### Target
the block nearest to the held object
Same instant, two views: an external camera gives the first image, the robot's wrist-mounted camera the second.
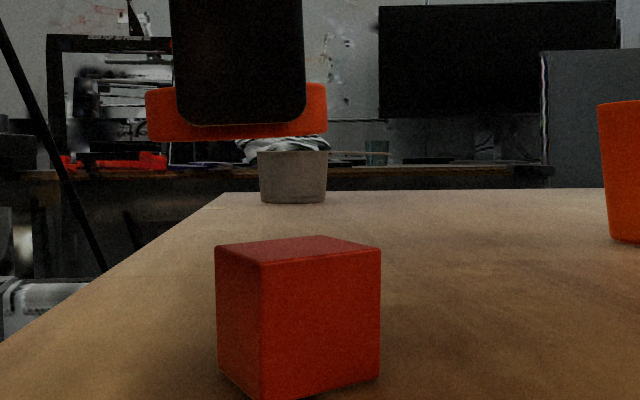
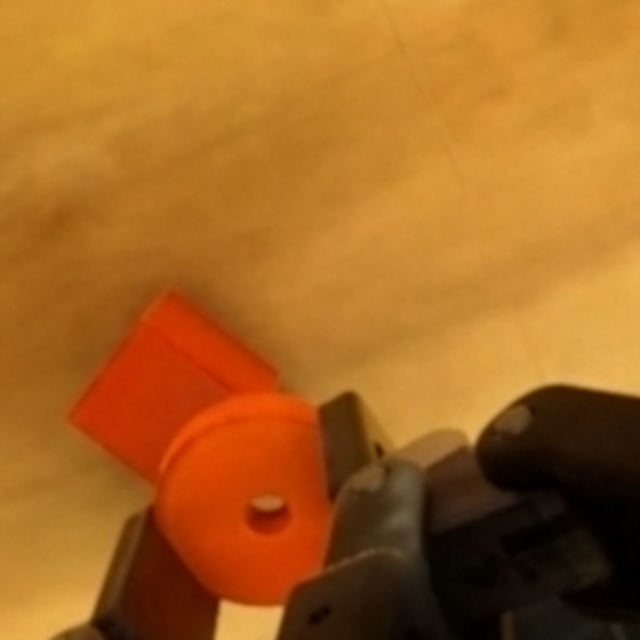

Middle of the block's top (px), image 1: (295, 245)
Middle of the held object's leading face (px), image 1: (240, 137)
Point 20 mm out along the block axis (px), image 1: (294, 165)
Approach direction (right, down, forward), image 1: [0.01, 1.00, 0.08]
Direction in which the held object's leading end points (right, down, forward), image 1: [0.05, 0.99, 0.14]
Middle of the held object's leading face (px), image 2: (265, 490)
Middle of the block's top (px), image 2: (165, 420)
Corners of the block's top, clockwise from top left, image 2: (140, 318), (271, 418), (188, 515), (62, 419)
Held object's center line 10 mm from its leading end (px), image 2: (264, 516)
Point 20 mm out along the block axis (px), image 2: (145, 457)
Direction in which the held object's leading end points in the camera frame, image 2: [0.03, -0.18, 0.98]
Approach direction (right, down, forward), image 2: [0.10, -0.17, 0.98]
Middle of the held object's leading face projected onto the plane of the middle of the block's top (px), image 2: (275, 436)
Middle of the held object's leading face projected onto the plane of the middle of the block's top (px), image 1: (242, 261)

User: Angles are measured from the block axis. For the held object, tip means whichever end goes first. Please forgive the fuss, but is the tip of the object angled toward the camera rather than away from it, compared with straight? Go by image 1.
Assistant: No

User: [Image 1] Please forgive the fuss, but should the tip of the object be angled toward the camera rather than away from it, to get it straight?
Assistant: Yes

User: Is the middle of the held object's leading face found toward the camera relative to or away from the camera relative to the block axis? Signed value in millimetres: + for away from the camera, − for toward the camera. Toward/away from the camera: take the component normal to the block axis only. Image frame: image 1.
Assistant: -19.0

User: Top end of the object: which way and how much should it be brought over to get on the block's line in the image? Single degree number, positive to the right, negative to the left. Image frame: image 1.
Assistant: 2.5°

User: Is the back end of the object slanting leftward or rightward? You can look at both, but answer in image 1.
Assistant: It slants leftward.

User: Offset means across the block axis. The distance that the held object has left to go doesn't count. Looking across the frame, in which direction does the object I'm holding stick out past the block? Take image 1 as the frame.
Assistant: To the left.
